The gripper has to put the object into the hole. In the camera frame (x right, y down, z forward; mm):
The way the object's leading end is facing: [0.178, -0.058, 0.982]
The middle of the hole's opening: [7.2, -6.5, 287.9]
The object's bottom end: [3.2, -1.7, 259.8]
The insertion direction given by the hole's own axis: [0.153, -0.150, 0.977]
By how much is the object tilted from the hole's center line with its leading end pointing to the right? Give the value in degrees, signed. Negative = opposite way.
1
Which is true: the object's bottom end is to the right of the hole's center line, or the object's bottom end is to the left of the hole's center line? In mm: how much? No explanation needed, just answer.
Right, 0.5 mm
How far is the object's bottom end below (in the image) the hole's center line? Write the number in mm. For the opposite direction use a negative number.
0.5
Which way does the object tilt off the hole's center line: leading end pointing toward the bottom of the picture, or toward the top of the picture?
Down
